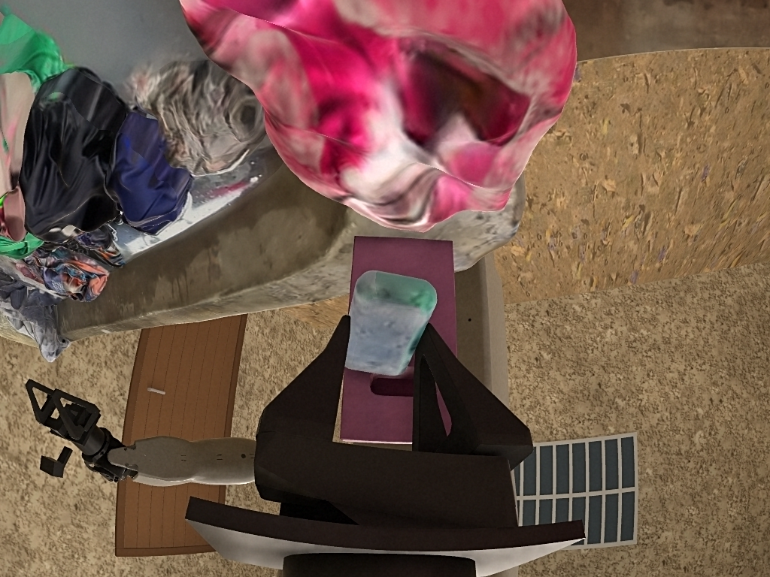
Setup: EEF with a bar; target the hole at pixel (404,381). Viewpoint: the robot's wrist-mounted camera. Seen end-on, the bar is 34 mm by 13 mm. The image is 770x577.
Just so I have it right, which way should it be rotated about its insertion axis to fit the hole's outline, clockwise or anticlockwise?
Anticlockwise
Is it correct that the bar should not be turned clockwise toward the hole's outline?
Yes
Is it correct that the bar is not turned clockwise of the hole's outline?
No
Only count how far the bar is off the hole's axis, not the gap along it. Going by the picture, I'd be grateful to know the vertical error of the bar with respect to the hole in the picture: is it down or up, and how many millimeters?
Up, 5.4 mm
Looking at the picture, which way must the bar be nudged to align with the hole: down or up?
Down
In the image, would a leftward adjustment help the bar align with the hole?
No
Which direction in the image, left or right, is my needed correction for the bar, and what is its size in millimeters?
Right, 18.2 mm
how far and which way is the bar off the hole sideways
18.2 mm left
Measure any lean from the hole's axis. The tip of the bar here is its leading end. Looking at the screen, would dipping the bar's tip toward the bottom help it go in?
No
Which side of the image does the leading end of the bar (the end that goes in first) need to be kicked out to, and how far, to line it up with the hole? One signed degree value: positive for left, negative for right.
-10°
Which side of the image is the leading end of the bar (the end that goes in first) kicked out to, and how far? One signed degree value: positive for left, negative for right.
10°
